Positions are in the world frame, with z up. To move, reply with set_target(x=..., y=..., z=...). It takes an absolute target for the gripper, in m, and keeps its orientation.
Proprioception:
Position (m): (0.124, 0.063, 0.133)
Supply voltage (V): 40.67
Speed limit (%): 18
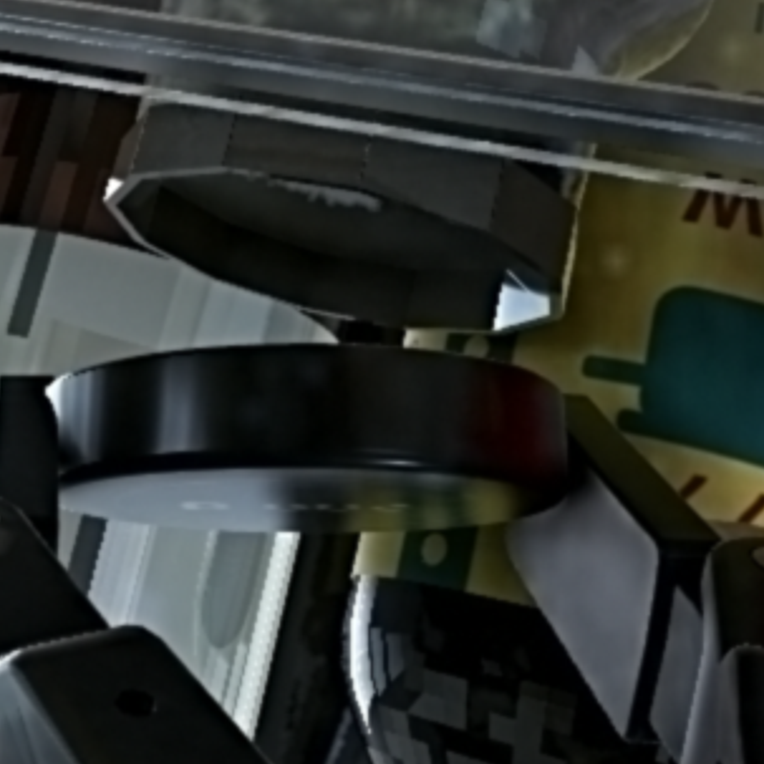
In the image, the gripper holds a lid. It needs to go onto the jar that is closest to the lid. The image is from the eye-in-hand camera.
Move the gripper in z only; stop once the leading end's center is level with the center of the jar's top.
set_target(x=0.124, y=0.063, z=0.118)
